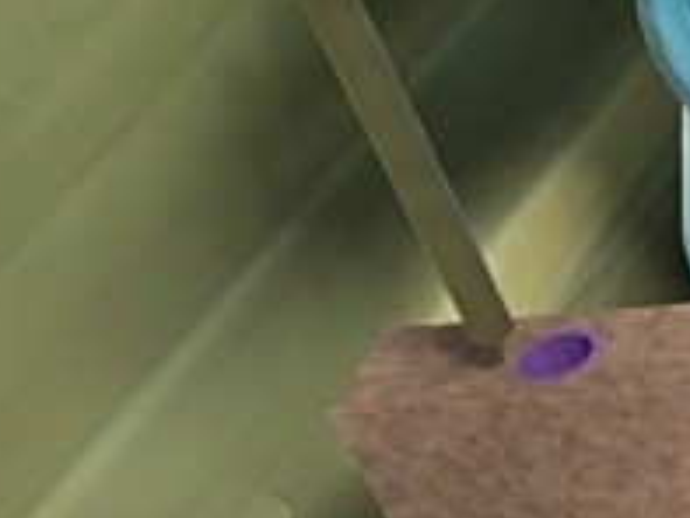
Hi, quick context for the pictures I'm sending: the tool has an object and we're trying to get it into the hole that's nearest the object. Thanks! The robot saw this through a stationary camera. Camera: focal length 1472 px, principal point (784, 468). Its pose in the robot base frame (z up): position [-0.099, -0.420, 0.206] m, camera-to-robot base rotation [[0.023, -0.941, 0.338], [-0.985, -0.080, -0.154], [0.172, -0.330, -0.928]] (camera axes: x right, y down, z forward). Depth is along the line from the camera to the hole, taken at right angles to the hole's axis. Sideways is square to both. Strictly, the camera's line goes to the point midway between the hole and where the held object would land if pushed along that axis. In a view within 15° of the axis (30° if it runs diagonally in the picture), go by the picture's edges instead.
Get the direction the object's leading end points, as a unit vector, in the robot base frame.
[-0.47, -0.42, -0.77]
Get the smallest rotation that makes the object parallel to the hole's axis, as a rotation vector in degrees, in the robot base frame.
[2, 1, -2]
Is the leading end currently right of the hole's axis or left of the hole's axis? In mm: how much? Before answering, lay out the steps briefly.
Leading end at (493, 332), hole at (557, 355)
Gap along the axis ≈ 4.1 mm
Pushed straight in, it lands at (508, 365)
Its miss has a component of 48.6 px left
Scale that way ≈ 10.26 px/mm
Offset = 48.6 / 10.26 = 4.7 mm
=> left, 4.7 mm
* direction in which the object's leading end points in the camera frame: [0.27, 0.73, 0.62]
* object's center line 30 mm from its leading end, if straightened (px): (366, 44)
